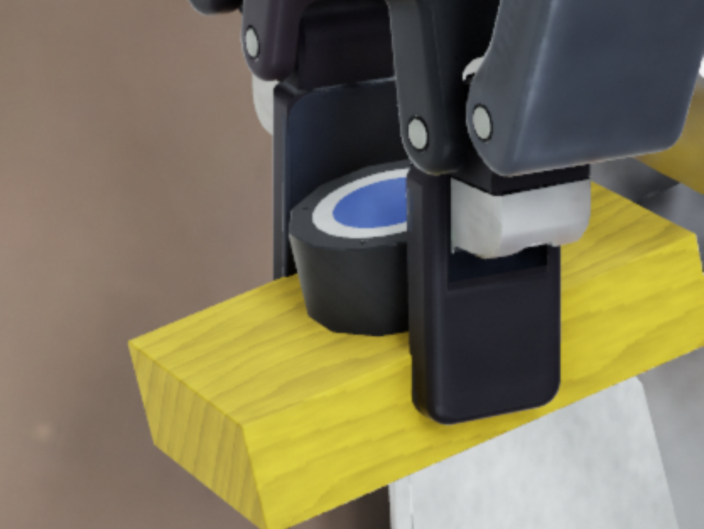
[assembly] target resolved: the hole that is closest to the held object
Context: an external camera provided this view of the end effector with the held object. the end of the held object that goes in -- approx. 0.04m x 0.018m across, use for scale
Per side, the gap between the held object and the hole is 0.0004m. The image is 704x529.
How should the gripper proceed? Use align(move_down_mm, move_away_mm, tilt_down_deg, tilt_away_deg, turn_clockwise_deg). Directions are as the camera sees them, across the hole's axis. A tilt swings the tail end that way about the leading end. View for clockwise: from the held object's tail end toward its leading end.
align(-4.4, 4.0, 2, 0, 3)

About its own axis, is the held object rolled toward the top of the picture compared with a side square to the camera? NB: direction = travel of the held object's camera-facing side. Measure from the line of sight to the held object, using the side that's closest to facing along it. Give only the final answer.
no

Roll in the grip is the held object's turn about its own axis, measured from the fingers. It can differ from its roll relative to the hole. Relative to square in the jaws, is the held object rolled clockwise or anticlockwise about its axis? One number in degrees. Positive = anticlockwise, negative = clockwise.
1
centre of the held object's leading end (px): (635, 249)
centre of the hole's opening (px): (645, 212)
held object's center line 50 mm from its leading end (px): (350, 370)
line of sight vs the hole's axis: 65°
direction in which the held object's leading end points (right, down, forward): [0.88, -0.35, 0.31]
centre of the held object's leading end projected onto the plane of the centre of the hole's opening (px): (668, 234)
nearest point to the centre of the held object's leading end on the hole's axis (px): (613, 227)
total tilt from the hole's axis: 2°
